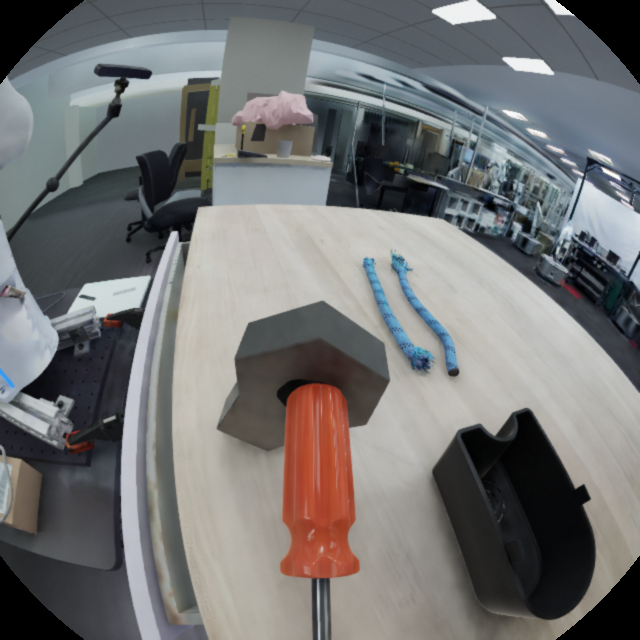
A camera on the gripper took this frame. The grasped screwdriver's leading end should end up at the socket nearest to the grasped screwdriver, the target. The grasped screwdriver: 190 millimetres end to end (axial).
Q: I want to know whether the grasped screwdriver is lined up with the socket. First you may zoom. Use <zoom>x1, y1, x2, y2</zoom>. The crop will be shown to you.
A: <zoom>110, 250, 500, 640</zoom>
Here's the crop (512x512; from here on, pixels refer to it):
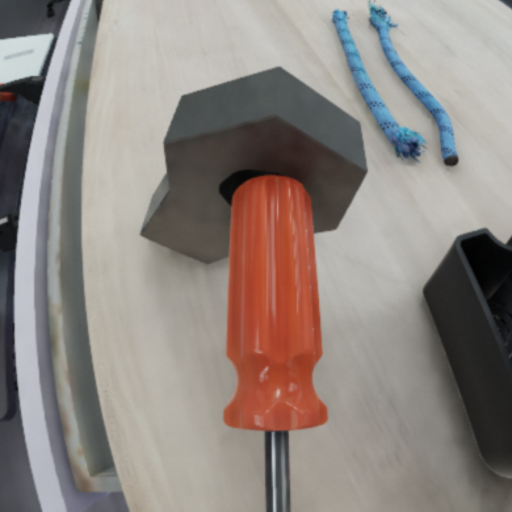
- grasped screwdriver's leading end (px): [271, 190]
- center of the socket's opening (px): [259, 194]
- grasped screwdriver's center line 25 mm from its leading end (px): [272, 250]
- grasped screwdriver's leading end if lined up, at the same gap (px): [258, 202]
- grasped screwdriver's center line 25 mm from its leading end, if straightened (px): [266, 248]
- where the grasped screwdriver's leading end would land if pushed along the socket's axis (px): [272, 182]
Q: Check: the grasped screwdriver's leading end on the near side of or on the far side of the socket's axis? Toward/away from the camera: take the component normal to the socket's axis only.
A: near side
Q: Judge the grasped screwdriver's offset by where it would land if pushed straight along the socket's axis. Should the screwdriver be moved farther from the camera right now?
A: Yes
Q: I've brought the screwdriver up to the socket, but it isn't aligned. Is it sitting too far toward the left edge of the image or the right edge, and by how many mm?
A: The right edge, 4.5 mm
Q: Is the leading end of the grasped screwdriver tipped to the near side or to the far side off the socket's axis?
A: near side
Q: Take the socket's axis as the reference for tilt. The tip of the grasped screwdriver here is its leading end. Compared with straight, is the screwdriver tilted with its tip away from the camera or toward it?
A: It's tilted with its tip toward the camera.
